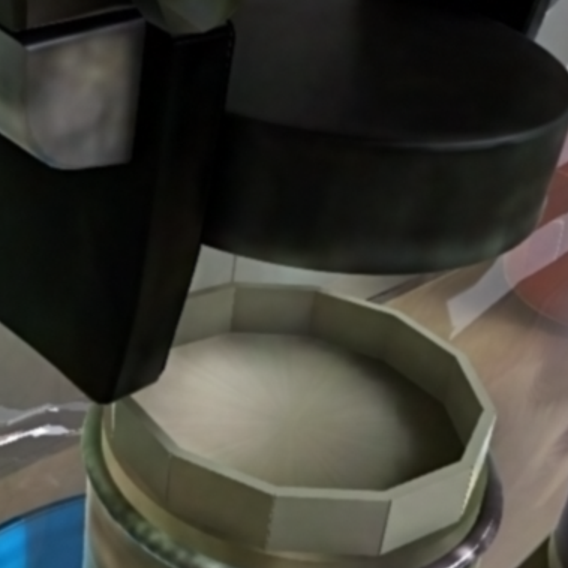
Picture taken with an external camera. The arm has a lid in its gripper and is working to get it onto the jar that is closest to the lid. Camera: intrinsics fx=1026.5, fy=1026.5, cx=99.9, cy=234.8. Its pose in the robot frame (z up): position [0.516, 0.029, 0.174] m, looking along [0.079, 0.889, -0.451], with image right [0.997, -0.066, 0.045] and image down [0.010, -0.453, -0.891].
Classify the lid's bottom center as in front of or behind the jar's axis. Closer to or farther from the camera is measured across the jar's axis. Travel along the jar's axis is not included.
behind

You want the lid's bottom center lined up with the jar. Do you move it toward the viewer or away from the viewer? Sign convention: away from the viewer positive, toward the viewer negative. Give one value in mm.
-1.0

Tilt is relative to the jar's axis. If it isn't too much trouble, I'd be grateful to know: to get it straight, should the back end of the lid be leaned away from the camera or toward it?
Away

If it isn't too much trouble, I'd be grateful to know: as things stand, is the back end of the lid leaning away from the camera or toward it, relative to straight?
Toward

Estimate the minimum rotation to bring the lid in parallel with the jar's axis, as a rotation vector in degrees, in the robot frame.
[-4, -2, 0]

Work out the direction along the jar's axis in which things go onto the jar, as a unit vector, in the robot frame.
[0.00, 0.00, -1.00]

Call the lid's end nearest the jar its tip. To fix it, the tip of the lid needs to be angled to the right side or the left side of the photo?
It needs to be angled to the right side.

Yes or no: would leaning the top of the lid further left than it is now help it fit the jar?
yes

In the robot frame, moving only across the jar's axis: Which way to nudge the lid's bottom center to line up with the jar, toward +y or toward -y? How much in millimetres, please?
2.1 mm -y

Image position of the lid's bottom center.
(296, 149)

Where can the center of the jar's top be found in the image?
(298, 373)

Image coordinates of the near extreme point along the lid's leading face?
(274, 266)

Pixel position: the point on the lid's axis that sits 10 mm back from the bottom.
(315, 60)

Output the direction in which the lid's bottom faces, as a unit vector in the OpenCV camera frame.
[-0.09, 0.86, 0.50]

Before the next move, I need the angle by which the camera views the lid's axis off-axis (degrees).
66.2

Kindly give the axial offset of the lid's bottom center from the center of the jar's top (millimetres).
27.2

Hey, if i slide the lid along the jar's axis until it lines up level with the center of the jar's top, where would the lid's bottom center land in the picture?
(266, 363)
